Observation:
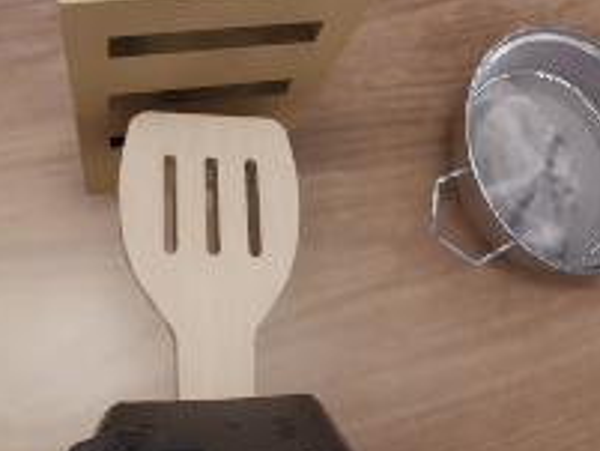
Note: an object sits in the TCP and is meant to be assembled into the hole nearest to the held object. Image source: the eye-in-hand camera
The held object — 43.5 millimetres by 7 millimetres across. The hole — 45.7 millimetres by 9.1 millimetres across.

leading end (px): (205, 119)
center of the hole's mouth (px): (201, 94)
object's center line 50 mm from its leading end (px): (210, 318)
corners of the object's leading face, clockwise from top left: (135, 110), (277, 116), (271, 127), (133, 121)
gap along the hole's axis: 4 mm
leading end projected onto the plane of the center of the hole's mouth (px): (203, 105)
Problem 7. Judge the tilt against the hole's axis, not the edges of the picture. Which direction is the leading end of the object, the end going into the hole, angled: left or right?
right
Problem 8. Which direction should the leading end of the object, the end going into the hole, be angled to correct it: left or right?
left
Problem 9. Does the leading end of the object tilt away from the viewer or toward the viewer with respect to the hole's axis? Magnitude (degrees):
away, 3 degrees
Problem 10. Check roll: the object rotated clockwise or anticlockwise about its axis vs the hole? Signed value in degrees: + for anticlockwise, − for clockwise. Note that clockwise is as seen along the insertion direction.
-3
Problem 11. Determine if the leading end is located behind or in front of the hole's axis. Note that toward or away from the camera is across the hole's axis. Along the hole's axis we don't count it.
behind
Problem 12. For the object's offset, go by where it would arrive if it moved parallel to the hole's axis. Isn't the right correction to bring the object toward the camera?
Yes
